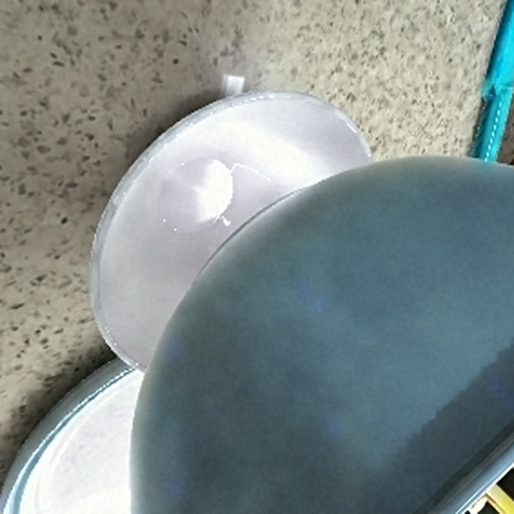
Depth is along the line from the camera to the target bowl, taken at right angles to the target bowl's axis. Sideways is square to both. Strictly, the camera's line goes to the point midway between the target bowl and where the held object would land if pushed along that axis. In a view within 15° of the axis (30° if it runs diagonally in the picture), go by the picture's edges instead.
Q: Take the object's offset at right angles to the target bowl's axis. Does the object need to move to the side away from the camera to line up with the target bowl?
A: Yes

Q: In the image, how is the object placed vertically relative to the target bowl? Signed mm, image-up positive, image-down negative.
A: +1.3 mm

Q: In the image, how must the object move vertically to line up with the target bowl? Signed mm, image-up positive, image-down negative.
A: -1.3 mm

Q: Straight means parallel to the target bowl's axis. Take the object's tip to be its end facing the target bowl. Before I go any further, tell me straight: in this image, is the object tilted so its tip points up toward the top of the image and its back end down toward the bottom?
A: Yes

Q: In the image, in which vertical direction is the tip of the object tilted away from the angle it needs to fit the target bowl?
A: Up

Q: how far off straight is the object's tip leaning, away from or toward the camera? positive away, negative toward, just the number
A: -17.1°
